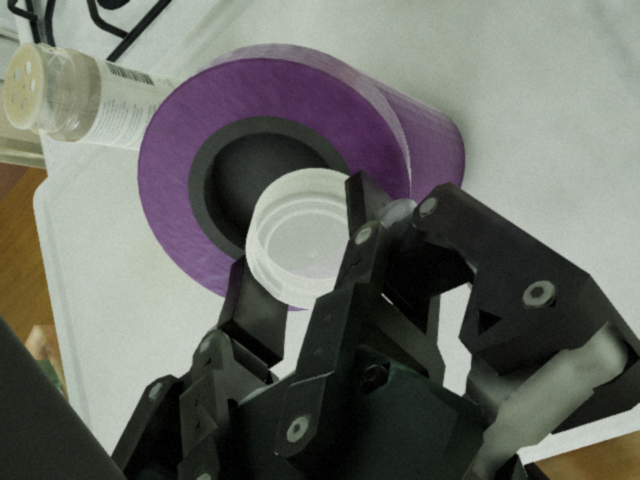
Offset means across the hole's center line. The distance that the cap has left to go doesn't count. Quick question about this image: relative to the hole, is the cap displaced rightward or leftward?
It's displaced rightward.

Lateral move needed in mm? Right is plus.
-18.0 mm

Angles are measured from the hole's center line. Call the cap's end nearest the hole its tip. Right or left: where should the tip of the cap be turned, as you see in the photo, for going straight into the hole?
right

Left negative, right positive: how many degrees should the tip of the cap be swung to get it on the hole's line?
4.4°

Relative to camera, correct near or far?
Near

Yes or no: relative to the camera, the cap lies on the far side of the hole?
Yes

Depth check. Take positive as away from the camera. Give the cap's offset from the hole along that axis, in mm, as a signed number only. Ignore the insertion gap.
+1.6
